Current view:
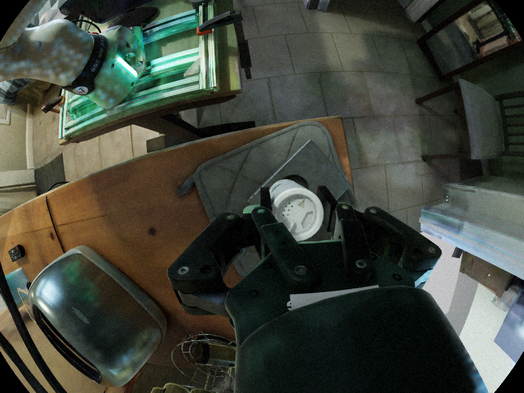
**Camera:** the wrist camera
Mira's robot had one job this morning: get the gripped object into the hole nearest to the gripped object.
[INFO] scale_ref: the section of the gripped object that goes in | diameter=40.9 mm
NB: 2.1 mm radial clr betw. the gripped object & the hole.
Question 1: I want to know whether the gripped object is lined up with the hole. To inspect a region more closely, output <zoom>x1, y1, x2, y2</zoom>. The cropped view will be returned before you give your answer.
<zoom>230, 140, 340, 250</zoom>
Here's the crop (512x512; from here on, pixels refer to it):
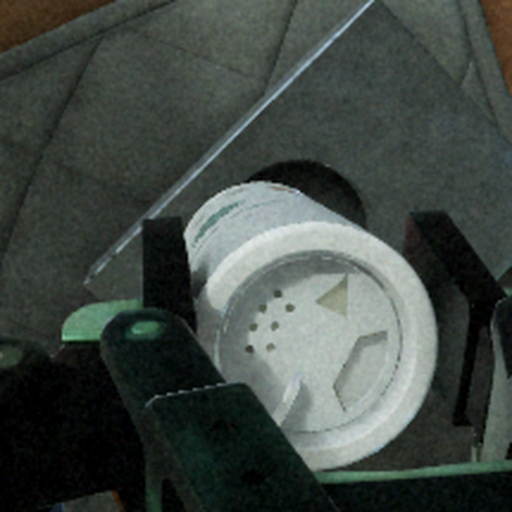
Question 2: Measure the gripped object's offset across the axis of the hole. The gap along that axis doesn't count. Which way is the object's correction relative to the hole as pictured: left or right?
Right
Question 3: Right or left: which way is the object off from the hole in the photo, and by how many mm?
Left, 14 mm
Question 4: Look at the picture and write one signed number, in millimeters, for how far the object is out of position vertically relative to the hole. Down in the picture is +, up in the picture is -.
+2 mm
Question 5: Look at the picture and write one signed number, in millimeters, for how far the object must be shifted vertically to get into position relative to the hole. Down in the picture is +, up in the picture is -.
-2 mm
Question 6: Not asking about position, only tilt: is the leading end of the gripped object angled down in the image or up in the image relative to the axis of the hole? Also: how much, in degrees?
1° up
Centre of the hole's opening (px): [299, 240]
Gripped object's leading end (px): [260, 264]
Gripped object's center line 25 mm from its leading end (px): [271, 282]
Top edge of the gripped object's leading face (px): [261, 181]
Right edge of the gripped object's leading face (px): [341, 264]
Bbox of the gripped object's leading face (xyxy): [178, 182, 341, 343]
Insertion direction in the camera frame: [0.01, -0.15, 0.99]
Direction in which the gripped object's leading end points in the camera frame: [0.01, -0.17, 0.99]
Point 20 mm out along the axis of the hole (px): [309, 250]
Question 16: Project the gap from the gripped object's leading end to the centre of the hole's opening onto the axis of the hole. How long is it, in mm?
Can't tell exactly from nearly end-on: about 9 to 38 mm. A side view would settle it.
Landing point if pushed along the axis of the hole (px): [249, 248]
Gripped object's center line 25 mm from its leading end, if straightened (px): [271, 280]
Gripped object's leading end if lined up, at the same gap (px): [315, 255]
